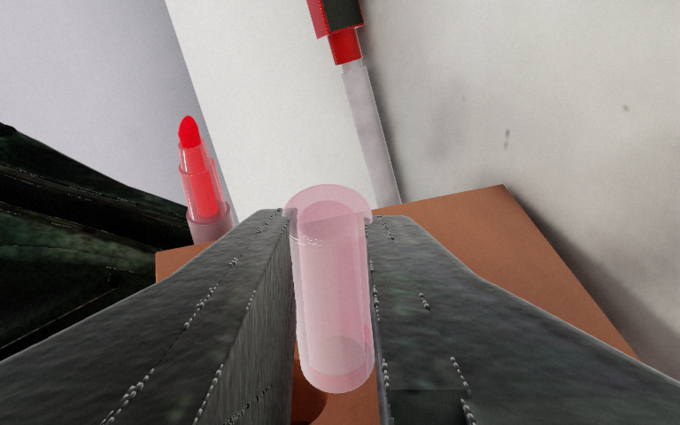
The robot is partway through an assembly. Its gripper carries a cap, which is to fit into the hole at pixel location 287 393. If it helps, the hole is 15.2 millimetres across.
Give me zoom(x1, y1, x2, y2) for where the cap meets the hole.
zoom(160, 5, 580, 425)
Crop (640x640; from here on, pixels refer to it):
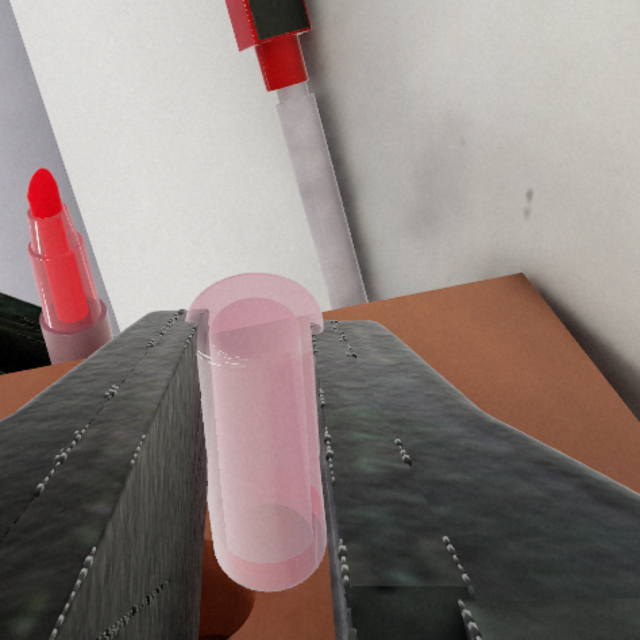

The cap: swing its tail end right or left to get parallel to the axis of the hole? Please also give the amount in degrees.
0°

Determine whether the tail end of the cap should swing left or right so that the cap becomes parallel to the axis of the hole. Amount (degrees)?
0°

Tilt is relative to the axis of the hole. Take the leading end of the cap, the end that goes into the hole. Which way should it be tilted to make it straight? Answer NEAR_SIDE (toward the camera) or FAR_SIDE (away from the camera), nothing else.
NEAR_SIDE

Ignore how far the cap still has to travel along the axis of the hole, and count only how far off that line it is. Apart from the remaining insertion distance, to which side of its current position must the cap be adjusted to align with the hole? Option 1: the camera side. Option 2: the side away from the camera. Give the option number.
1

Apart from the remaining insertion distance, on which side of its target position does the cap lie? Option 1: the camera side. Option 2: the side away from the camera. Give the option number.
2

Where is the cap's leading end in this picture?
(270, 540)

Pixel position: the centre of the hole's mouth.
(193, 591)

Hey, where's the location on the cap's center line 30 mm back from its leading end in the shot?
(257, 378)

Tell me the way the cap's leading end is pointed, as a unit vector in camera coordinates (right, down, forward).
[0.04, 0.71, 0.70]

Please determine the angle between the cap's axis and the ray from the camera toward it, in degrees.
31°

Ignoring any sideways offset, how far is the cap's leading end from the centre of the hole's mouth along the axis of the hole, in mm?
3.6 mm

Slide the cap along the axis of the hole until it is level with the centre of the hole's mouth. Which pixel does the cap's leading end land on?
(271, 557)
